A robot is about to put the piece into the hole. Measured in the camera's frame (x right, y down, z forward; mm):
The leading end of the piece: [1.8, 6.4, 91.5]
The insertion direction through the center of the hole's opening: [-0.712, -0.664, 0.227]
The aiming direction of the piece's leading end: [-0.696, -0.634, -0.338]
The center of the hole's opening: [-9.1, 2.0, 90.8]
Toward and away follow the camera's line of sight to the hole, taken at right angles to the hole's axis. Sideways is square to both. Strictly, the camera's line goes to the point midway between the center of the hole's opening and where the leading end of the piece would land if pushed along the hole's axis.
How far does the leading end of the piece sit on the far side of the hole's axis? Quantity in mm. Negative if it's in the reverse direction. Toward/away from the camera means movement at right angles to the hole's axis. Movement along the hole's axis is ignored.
3
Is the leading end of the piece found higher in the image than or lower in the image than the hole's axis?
higher
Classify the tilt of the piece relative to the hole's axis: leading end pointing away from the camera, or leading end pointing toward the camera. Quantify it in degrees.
32.8° toward
